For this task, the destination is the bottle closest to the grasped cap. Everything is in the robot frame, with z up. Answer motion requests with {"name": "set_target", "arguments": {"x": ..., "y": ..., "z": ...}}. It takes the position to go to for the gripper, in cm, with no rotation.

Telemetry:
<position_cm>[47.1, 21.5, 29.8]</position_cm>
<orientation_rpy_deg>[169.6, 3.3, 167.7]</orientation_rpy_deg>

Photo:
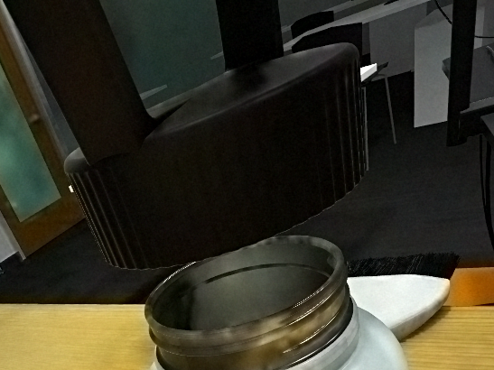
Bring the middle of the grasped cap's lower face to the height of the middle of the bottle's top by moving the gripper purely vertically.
{"name": "set_target", "arguments": {"x": 47.1, "y": 21.5, "z": 27.8}}

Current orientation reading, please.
[169.6, 3.3, 167.7]
